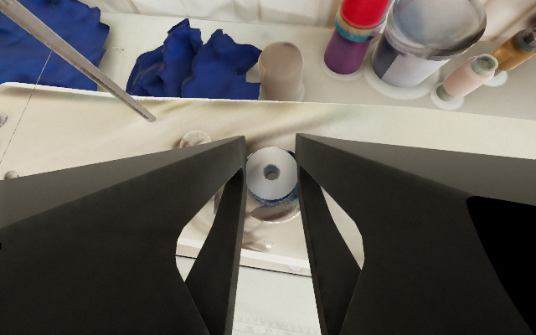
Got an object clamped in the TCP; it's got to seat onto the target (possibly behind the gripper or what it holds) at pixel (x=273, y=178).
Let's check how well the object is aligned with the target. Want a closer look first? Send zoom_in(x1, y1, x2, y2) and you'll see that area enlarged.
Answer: zoom_in(230, 130, 330, 230)
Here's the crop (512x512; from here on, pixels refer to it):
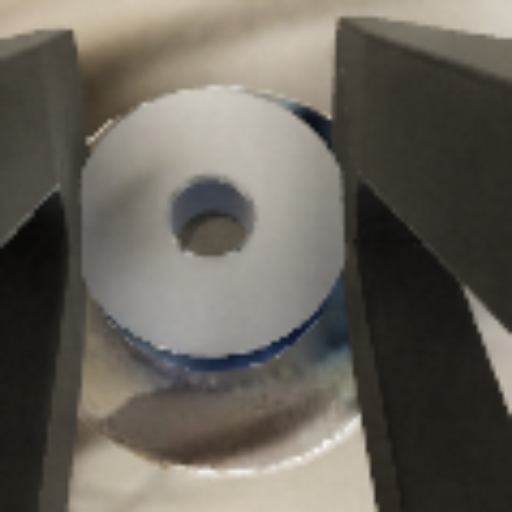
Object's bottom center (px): (212, 245)
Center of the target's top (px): (221, 250)
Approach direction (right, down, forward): [0.04, 0.23, 0.97]
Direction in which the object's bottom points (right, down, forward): [0.04, 0.30, 0.95]
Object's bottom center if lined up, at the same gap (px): (221, 247)
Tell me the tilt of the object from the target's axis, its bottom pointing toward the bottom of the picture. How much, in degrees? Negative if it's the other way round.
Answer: +4
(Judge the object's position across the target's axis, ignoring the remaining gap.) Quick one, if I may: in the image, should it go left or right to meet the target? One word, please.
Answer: right
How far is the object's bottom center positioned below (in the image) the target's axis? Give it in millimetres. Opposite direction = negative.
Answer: -0.2
